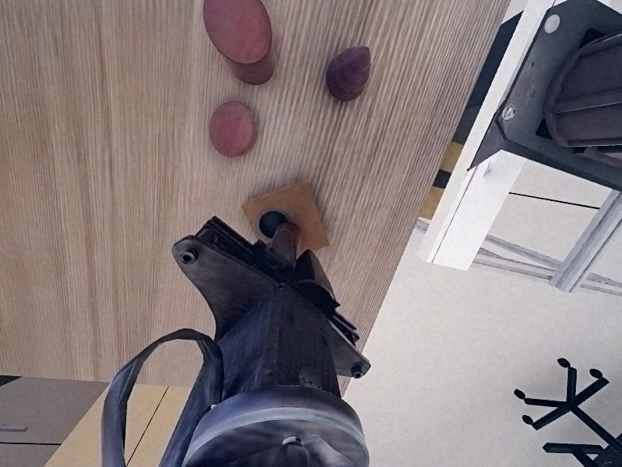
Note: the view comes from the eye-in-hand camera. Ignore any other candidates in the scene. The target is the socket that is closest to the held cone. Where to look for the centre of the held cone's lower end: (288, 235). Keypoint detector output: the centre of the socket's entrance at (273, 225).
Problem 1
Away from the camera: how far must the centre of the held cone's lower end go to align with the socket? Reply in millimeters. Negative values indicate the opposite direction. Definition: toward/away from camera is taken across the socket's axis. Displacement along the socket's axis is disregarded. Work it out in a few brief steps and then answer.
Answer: Leading end at (288, 235), socket at (273, 225)
Gap along the axis ≈ 0.4 mm
Pushed straight in, it lands at (288, 234)
Its miss has a component of 8.5 px farther from the camera
Scale that way ≈ 1.07 px/mm
Offset = 8.5 / 1.07 = 7.9 mm
Answer: -7.9

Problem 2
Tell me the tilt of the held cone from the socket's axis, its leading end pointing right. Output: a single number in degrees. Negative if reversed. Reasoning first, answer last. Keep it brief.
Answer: Leading end at (288, 235)
50 mm back along its center line: (289, 258)
If it were straight, that would be at (288, 259)
The difference has a component of 0.9 px right
At about 1.48 px/mm, that's 0.9 / 1.48 = 0.6 mm
Its tail end leans asin(0.6 / 50) = 1° that way, so its leading end points left
Answer: -1

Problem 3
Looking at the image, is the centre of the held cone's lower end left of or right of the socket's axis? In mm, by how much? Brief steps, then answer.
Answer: Leading end at (288, 235), socket at (273, 225)
Gap along the axis ≈ 0.4 mm
Pushed straight in, it lands at (288, 234)
Its miss has a component of 15.5 px right
Scale that way ≈ 1.13 px/mm
Offset = 15.5 / 1.13 = 13.7 mm
Answer: 13.7 mm right

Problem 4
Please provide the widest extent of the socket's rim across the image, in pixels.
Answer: 29

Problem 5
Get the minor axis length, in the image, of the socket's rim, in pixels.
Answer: 27

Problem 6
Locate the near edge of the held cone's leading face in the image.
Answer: (289, 222)

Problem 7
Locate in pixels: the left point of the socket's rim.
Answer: (258, 223)

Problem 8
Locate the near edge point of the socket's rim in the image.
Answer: (274, 210)

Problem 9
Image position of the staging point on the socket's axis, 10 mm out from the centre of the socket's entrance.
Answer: (272, 228)

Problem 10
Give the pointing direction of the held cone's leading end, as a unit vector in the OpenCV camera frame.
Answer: [-0.12, -0.31, 0.94]
